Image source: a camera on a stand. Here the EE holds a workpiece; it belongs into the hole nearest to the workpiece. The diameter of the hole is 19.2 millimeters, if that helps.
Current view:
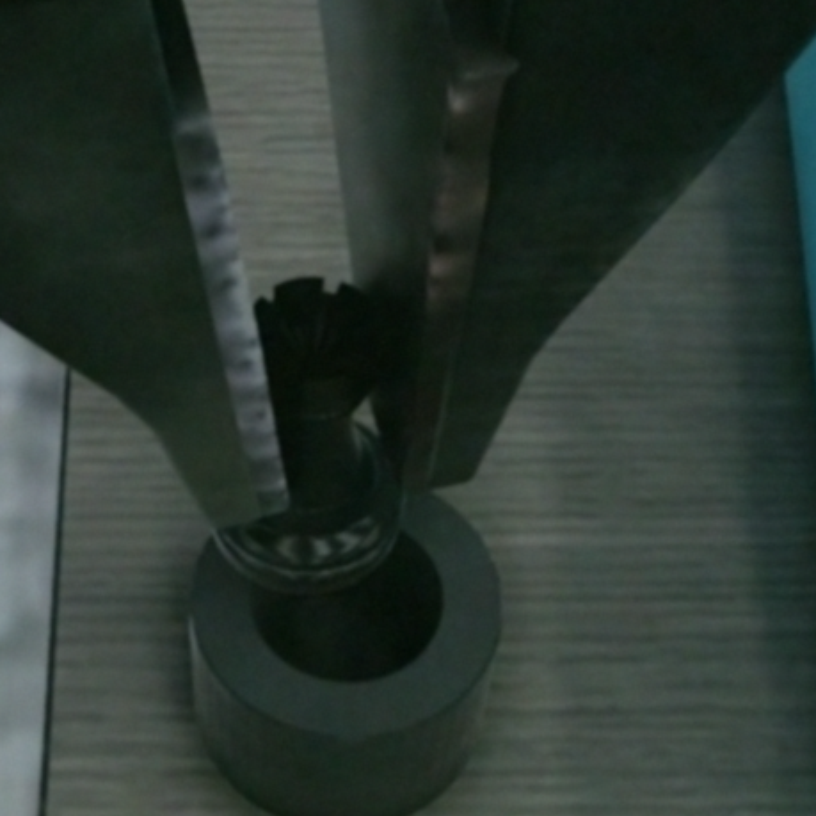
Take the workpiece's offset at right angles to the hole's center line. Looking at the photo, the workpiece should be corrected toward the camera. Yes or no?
No
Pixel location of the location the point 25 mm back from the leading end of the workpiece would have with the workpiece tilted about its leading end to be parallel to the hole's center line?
[310, 354]
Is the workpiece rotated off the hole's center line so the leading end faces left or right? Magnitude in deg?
left, 0.3 degrees
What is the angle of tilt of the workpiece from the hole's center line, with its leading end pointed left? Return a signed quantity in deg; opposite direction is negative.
0.3
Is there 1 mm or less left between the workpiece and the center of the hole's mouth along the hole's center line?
no
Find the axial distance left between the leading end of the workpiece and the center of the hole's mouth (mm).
16.6 mm
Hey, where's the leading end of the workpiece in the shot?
[304, 517]
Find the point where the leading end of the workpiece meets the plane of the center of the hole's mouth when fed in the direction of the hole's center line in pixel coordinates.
[300, 606]
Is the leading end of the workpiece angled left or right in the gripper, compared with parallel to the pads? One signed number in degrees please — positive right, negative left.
-6.3
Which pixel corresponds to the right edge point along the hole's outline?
[443, 601]
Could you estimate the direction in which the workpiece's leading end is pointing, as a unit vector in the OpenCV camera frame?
[0.02, 0.56, 0.83]
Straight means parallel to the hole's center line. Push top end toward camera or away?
toward
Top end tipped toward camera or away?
away
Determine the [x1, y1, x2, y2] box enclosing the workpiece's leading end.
[210, 441, 399, 597]
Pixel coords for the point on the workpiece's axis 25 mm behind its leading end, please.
[313, 344]
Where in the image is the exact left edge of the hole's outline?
[249, 589]
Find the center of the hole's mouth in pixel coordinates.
[346, 595]
